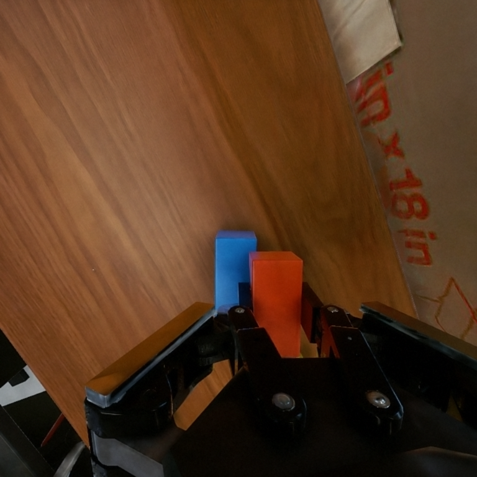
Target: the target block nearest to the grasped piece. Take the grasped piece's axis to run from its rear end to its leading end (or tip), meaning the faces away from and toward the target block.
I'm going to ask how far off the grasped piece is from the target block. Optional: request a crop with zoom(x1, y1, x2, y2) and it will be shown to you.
zoom(170, 180, 370, 380)
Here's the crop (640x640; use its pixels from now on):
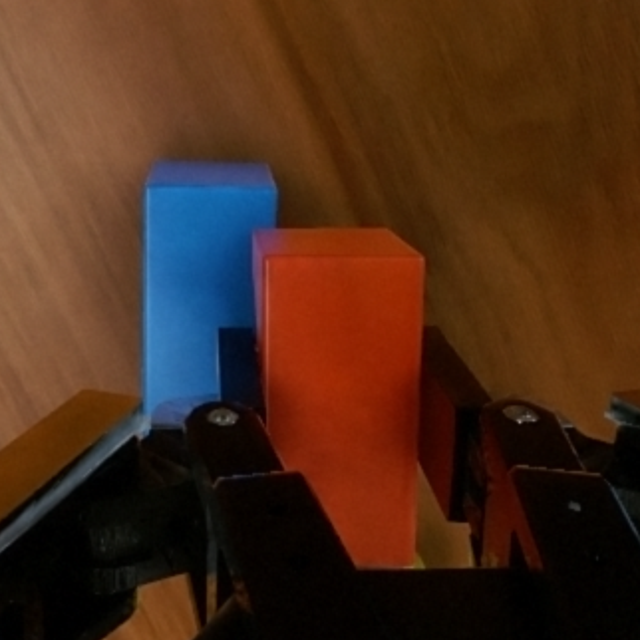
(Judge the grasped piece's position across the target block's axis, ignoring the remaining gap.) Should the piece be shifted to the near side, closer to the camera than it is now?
Yes
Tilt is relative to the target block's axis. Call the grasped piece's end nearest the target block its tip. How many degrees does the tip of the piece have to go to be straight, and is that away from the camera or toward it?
6°, toward the camera
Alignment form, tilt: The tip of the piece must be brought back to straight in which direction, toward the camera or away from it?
The tip must be brought back 6° toward the camera.
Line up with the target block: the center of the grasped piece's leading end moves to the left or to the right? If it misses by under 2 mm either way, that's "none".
Left
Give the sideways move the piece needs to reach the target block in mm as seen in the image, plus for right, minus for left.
-22.8 mm
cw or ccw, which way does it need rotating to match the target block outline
cw
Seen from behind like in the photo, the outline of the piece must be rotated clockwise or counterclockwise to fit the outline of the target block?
clockwise
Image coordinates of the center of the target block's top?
(207, 318)
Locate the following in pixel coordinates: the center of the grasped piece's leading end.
(318, 362)
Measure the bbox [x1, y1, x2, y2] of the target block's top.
[140, 183, 279, 444]
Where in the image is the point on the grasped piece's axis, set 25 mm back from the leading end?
(336, 407)
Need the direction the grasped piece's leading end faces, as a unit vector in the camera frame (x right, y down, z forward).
[-0.01, -0.12, 0.99]
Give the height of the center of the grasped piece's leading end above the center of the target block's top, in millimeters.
4.4 mm
